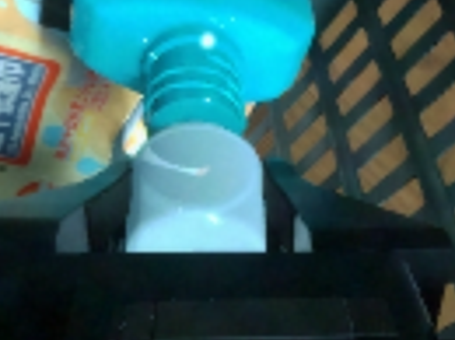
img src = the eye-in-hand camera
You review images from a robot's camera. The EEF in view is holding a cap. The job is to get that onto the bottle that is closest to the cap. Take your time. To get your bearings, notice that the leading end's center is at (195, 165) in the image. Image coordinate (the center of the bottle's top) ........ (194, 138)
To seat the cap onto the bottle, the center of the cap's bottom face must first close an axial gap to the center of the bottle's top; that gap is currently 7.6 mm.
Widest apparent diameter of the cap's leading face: 113 px
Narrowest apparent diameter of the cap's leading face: 80 px
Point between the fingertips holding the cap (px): (196, 181)
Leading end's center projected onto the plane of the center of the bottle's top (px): (195, 144)
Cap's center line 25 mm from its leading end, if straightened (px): (197, 241)
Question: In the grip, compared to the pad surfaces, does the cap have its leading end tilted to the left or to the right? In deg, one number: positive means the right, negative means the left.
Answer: 0
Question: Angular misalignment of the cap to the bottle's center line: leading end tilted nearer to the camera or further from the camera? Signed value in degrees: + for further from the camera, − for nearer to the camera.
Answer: 2
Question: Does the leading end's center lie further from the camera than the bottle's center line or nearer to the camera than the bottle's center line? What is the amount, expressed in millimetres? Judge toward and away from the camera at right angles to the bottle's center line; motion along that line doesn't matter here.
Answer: Further, 2.5 mm
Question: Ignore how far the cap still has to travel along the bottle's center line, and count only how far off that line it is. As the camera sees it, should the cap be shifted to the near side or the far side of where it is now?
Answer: the near side
